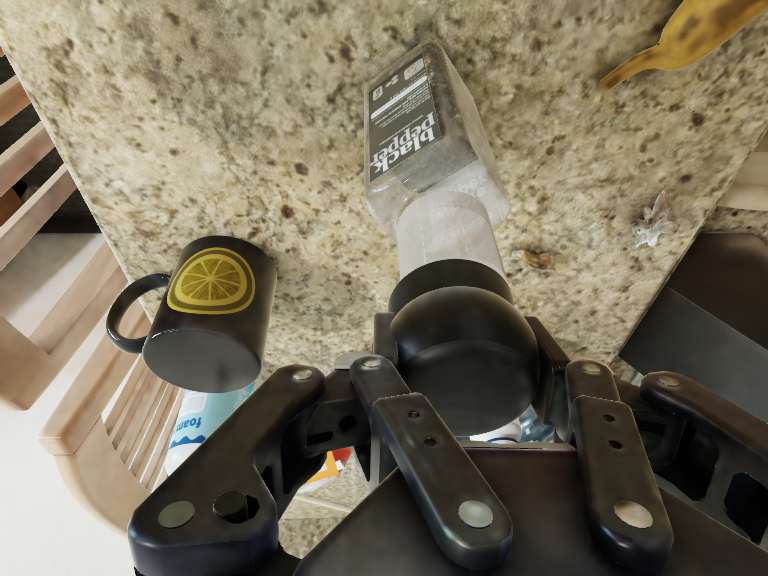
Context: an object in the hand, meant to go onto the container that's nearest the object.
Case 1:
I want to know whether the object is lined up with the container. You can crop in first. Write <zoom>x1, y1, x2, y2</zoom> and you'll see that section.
<zoom>290, 180, 560, 450</zoom>
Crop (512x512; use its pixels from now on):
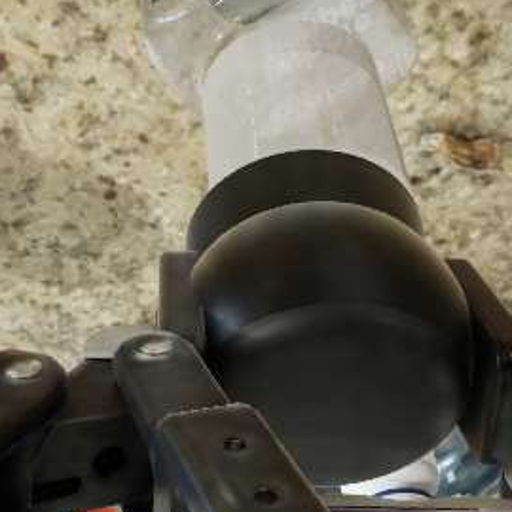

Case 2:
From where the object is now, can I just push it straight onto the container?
Not yet. Swing the object's tail end 9° away from the viewer, pivoting on its leading end. Shift the object 2.8 mm to the right. Then guide it straight on.

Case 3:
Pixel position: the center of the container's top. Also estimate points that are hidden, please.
[312, 219]

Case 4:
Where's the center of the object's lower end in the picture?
[302, 244]

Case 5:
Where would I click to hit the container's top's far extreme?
[322, 280]

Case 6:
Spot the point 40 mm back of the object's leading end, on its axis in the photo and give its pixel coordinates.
[327, 400]

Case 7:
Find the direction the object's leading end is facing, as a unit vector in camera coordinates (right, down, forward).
[0.00, -0.62, 0.78]

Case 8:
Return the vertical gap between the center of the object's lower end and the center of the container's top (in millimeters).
6.1 mm

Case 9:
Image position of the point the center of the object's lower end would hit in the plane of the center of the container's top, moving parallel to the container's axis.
[299, 222]
